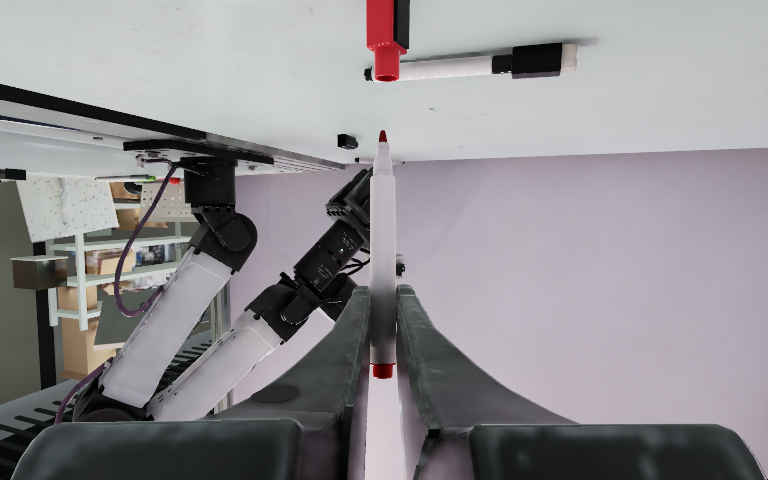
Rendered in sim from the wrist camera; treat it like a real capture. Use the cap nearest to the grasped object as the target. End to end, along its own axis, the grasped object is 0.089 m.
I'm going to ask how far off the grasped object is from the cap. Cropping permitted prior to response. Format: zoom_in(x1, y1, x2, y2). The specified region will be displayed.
zoom_in(280, 10, 480, 210)
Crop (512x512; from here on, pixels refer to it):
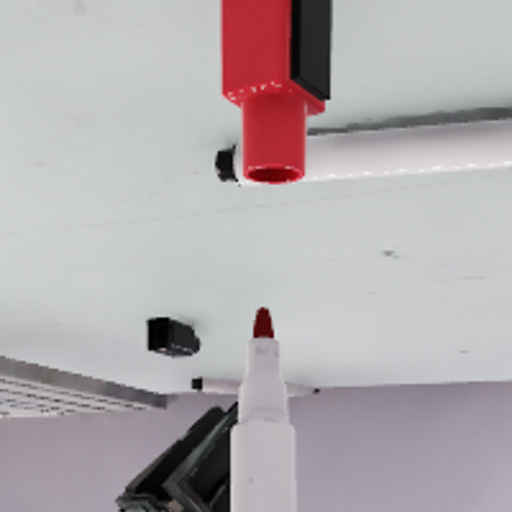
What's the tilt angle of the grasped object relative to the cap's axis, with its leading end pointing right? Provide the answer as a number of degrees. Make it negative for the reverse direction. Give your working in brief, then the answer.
Leading end at (263, 308)
20 mm back along its center line: (263, 441)
If it were straight, that would be at (262, 446)
The difference has a component of 0.6 px right
At about 6.87 px/mm, that's 0.6 / 6.87 = 0.1 mm
Its rear end leans asin(0.1 / 20) = 0° that way
=> 0
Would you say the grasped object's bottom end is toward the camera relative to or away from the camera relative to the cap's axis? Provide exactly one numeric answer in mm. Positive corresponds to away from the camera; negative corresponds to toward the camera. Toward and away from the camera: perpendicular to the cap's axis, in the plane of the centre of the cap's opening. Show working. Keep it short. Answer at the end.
Leading end at (263, 308), cap at (273, 175)
Gap along the axis ≈ 19.1 mm
Pushed straight in, it lands at (263, 175)
Its miss has a component of 0.0 px away from the camera
Scale that way ≈ 2.12 px/mm
Offset = 0.0 / 2.12 = 0.0 mm
=> 0.0
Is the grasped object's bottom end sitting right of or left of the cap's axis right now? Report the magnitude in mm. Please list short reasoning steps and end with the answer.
Leading end at (263, 308), cap at (273, 175)
Gap along the axis ≈ 19.1 mm
Pushed straight in, it lands at (263, 175)
Its miss has a component of 10.4 px left
Scale that way ≈ 6.9 px/mm
Offset = 10.4 / 6.9 = 1.5 mm
=> left, 1.5 mm
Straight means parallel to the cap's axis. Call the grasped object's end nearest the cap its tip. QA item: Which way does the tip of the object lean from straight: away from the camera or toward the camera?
The tip leans 13° away from the camera.
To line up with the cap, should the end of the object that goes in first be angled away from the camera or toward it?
toward
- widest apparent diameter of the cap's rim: 51 px
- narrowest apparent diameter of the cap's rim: 16 px
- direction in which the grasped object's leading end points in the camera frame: [0.00, -0.99, 0.15]
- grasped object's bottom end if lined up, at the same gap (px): (273, 308)
